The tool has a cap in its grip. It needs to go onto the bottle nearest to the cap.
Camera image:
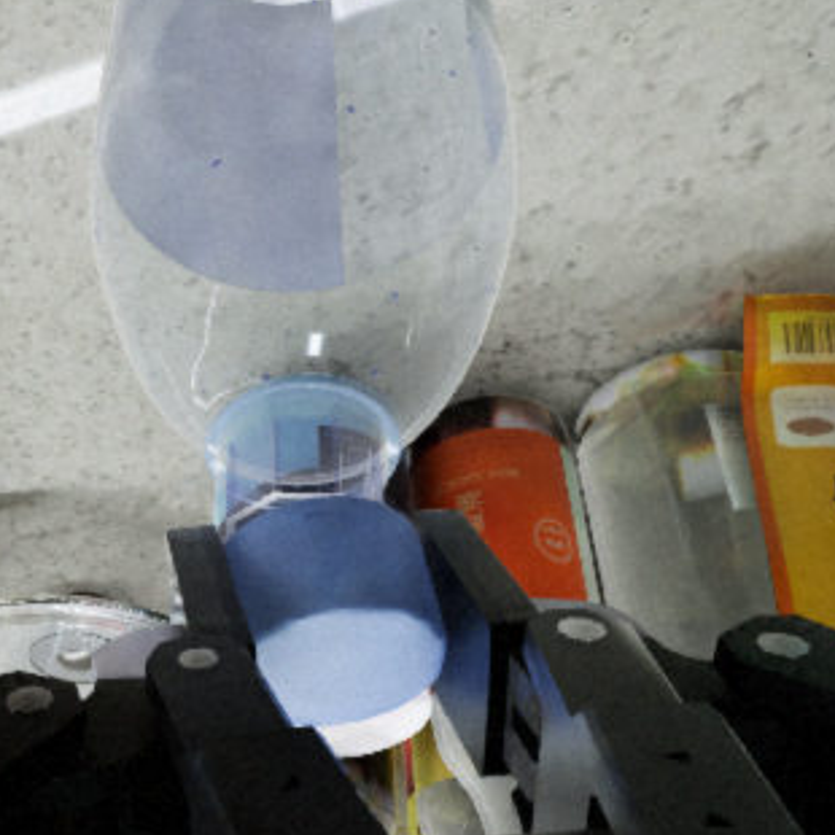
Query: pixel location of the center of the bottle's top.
(302, 540)

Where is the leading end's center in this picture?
(316, 565)

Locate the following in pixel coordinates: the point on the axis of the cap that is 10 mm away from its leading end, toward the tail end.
(328, 621)

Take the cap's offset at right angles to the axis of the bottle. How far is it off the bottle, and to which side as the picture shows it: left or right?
1.9 mm to the right

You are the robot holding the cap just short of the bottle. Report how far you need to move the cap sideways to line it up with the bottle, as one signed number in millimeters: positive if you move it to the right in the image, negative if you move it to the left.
-1.9 mm

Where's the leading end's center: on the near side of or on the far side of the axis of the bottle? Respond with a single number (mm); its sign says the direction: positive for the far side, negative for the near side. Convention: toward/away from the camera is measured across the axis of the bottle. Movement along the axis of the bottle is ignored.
-1.8

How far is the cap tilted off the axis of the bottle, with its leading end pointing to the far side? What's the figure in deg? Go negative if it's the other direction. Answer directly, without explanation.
4

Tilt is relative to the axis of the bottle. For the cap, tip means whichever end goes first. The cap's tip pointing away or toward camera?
away

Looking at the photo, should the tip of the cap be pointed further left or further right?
It should be pointed further right.

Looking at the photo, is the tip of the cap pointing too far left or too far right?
It's pointing too far left.
